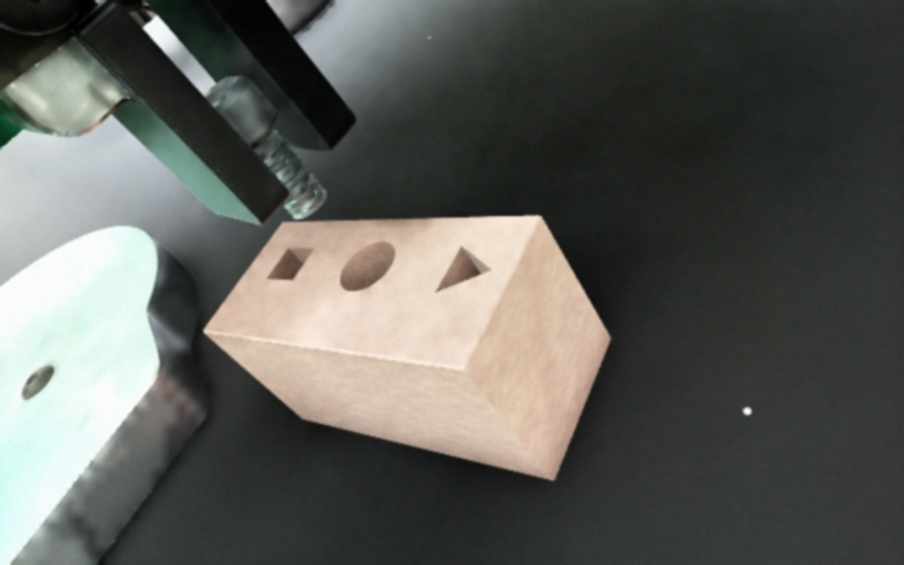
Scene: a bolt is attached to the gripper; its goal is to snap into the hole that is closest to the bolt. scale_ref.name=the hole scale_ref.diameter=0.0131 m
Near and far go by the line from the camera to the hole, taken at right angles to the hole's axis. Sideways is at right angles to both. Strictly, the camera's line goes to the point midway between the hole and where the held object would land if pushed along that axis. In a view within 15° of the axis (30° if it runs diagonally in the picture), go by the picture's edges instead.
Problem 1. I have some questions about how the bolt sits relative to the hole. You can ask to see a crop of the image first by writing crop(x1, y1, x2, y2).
crop(140, 50, 480, 390)
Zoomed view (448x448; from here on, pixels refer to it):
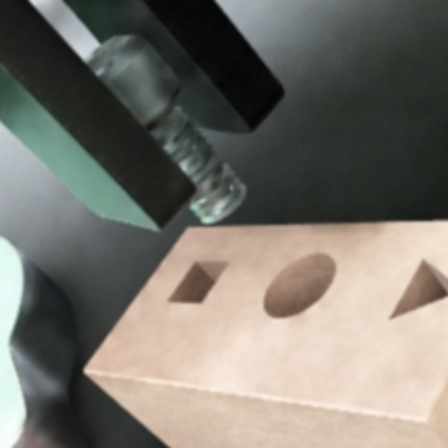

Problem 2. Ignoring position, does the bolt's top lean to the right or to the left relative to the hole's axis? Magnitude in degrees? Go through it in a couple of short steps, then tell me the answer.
Leading end at (223, 203)
20 mm back along its center line: (126, 90)
If it were straight, that would be at (128, 90)
The difference has a component of 0.6 px to the left
At about 8.02 px/mm, that's 0.6 / 8.02 = 0.1 mm
Its top leans asin(0.1 / 20) = 0° that way
So: 0°

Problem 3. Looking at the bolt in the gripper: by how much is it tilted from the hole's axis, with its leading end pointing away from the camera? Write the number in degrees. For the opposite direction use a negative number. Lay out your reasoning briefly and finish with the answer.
Leading end at (223, 203)
20 mm back along its center line: (126, 90)
If it were straight, that would be at (128, 90)
The difference has a component of 1.5 px further from the camera
At about 2.59 px/mm, that's 1.5 / 2.59 = 0.6 mm
Its top leans asin(0.6 / 20) = 2° that way, so its leading end points nearer to the camera
So: -2

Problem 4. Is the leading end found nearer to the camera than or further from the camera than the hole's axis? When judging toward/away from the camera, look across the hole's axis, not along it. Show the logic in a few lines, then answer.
Leading end at (223, 203), hole at (299, 285)
Gap along the axis ≈ 20.0 mm
Pushed straight in, it lands at (301, 296)
Its miss has a component of 10.3 px nearer to the camera
Scale that way ≈ 3.58 px/mm
Offset = 10.3 / 3.58 = 2.9 mm
So: nearer

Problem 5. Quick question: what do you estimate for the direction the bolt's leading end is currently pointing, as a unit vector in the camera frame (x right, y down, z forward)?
[0.49, 0.65, 0.59]

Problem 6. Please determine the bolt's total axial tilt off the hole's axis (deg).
2
